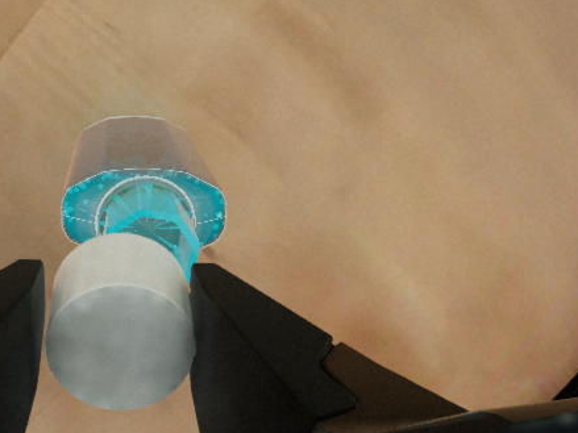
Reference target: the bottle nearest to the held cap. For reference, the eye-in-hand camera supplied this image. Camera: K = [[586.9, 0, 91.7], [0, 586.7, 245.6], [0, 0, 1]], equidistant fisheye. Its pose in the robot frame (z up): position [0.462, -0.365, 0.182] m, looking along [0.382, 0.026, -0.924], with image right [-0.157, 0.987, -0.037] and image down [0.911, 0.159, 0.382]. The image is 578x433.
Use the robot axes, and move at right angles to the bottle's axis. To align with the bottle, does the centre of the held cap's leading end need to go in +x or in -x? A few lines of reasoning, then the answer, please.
Move right ≈ 5.7 mm, along [-0.25, 0.97, 0.00]
Move away from the camera ≈ -4.1 mm, along [0.97, 0.25, 0.00]
x: 5.7 × -0.25 + -4.1 × 0.97 = -5.4 mm
Answer: -x
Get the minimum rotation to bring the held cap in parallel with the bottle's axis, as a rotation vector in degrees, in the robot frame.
[0, 0, 0]
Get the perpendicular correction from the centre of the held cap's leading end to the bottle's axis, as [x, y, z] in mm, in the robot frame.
[-5.4, 4.5, 0.0]
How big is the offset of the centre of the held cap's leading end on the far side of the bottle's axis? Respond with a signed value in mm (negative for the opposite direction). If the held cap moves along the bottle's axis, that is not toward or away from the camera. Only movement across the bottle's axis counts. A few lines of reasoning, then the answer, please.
Leading end at [120, 294], bottle at [150, 255]
Gap along the axis ≈ 6.4 mm
Pushed straight on, it lands at [120, 278]
Its miss has a component of 21.0 px away from the camera
Scale that way ≈ 5.08 px/mm
Offset = 21.0 / 5.08 = 4.1 mm
Answer: 4.1
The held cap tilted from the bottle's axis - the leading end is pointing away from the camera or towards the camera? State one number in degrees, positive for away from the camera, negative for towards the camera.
0
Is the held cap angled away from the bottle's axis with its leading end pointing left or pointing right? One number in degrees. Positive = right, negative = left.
0
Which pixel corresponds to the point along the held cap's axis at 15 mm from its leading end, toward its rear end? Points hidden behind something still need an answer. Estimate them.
[120, 341]
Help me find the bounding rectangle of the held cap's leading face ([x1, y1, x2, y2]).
[53, 231, 187, 351]
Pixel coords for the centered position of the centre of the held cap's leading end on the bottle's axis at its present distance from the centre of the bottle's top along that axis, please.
[152, 270]
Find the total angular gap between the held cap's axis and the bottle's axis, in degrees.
0°
